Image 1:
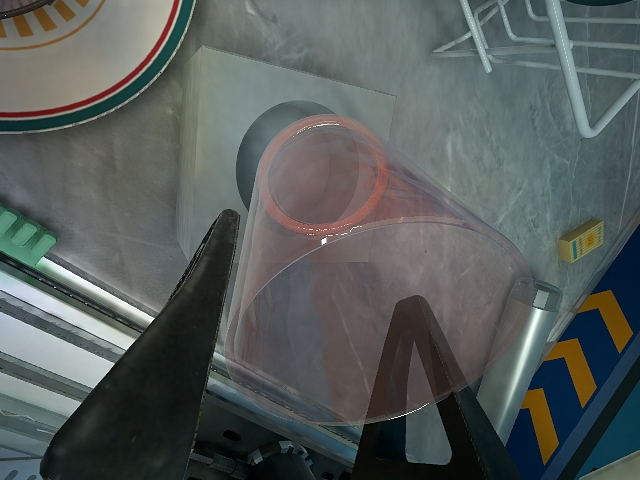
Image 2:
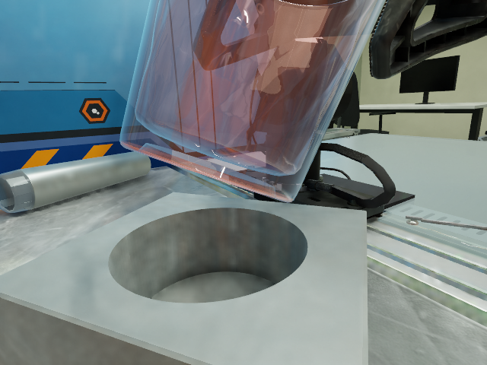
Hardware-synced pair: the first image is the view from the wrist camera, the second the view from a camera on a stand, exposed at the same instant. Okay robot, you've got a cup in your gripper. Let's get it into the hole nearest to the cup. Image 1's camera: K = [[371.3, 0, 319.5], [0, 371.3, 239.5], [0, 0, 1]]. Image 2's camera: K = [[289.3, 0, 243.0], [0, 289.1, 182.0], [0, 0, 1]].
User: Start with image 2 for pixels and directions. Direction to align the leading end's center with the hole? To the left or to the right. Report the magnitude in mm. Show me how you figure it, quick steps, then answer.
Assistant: Leading end at x=208, y=176, hole at x=211, y=240
Gap along the axis ≈ 24.1 mm
Pushed straight in, it lands at x=212, y=239
Its miss has a component of 1.6 px to the right
Scale that way ≈ 2.73 px/mm
Offset = 1.6 / 2.73 = 0.6 mm
Final answer: left, 0.6 mm

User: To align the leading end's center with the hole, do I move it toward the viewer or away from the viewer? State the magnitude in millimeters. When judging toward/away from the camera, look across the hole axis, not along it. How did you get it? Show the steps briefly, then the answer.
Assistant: Image 2: leading end at x=208, y=176, hole at x=211, y=240
Image 1: leading end at x=323, y=179, hole at x=302, y=171
Let g be the gap along the axis, d the offset away from image 2's camera, and s the offset to the right in image 2
s ≈ 0.6 mm
In image 2 it looks 22.0 mm out along the axis: 0.9 g + 0.44 d = 22.0
In image 1 it looks 1.0 mm across the axis (down is positive): 0.81 d + 0.58 s = 1.0
Solving: g = 24.1 mm, d = 0.8 mm
Final answer: toward, 0.8 mm

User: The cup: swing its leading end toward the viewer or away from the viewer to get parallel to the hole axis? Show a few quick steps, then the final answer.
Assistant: If it were straight, the cup would be seen about 76° from end-on
It's seen about 91° from end-on
Its rear end leans 91 - 76 = 15° away from the viewer, so its leading end points toward the viewer
Final answer: away

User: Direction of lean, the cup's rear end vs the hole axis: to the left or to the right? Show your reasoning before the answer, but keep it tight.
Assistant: Leading end at x=208, y=176
50 mm back along its center line: x=254, y=42
If it were straight, that would be at x=197, y=16
The difference has a component of 58.2 px to the right
At about 3.03 px/mm, that's 58.2 / 3.03 = 19.2 mm
Its rear end leans asin(19.2 / 50) = 23° that way, so its leading end points to the left
Final answer: right
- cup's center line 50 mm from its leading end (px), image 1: x=347, y=244
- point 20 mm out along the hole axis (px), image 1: x=320, y=175
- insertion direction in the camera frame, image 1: [-0.45, -0.25, 0.85]
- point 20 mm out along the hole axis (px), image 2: x=207, y=188
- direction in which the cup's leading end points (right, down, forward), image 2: [-0.32, 0.95, -0.03]
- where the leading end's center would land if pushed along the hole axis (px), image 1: x=302, y=173

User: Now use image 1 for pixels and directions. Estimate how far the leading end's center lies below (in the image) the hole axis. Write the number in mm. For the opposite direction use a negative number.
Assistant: 1.0
